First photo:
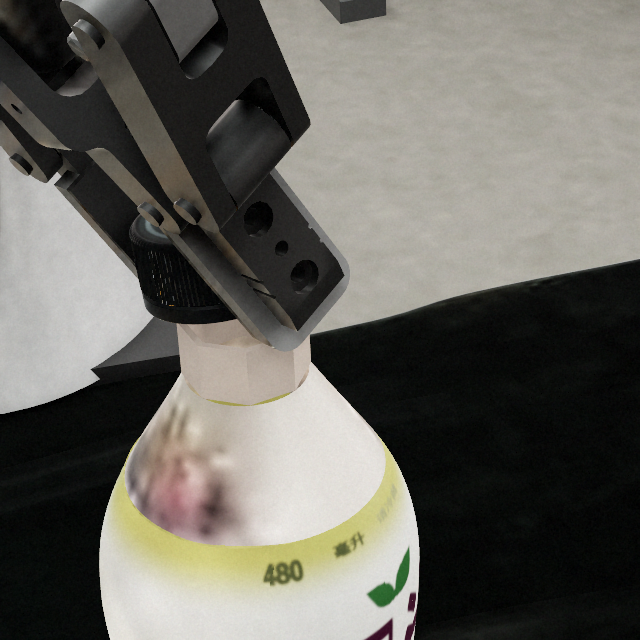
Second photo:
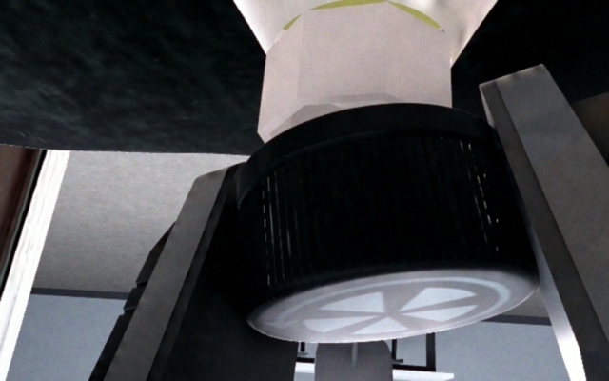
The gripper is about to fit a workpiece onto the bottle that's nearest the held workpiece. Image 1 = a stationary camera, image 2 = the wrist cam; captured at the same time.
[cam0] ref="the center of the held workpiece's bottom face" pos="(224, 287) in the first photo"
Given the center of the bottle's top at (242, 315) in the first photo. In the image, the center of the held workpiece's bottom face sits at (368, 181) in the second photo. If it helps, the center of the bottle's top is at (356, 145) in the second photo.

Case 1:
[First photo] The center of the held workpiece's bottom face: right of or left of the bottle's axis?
left

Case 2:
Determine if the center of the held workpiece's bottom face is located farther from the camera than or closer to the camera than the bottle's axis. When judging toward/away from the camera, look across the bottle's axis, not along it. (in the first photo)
farther

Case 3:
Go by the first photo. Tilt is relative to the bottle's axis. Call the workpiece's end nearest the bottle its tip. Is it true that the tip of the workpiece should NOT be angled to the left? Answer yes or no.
no

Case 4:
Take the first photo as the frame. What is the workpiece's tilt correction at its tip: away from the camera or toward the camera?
The tip needs 8° away from the camera.
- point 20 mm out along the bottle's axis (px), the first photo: (235, 228)
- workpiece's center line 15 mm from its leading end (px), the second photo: (388, 303)
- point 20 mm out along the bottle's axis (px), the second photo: (350, 299)
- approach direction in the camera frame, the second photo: [0.07, -0.92, 0.37]
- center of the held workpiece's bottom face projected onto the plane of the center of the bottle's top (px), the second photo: (369, 135)
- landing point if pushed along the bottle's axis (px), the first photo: (226, 314)
